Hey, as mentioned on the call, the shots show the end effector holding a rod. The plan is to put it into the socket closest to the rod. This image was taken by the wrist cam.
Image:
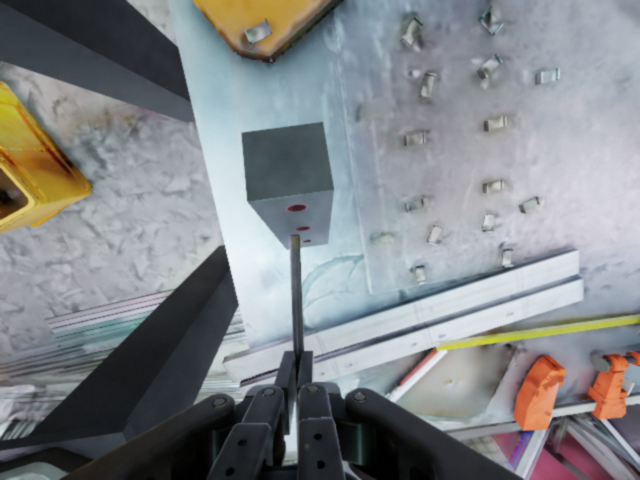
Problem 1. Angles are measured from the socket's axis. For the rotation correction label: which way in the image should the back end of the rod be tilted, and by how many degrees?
Right, 5.2°

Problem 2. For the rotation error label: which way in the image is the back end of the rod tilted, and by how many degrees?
Left, 5.2°

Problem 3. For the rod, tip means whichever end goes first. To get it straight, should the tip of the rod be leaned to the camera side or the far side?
Lean it 14.0° to the far side.

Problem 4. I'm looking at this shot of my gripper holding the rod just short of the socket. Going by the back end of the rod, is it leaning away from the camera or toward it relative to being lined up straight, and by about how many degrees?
Away from the camera, 14.0°

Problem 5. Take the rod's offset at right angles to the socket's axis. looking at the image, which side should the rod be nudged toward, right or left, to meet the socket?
right

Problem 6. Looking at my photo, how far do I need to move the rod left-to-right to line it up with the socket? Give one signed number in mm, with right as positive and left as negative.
+5 mm

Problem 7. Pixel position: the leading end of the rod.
(294, 234)

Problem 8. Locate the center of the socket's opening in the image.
(303, 228)

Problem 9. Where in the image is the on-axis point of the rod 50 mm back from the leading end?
(297, 322)

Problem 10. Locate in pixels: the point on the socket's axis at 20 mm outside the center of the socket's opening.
(307, 263)

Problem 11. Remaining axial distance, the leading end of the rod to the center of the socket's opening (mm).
3 mm

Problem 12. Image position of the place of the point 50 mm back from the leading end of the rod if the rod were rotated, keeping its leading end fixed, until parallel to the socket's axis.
(305, 326)

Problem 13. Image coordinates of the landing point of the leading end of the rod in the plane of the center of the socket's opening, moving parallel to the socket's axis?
(293, 229)

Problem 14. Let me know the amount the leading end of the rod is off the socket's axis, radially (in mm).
5 mm
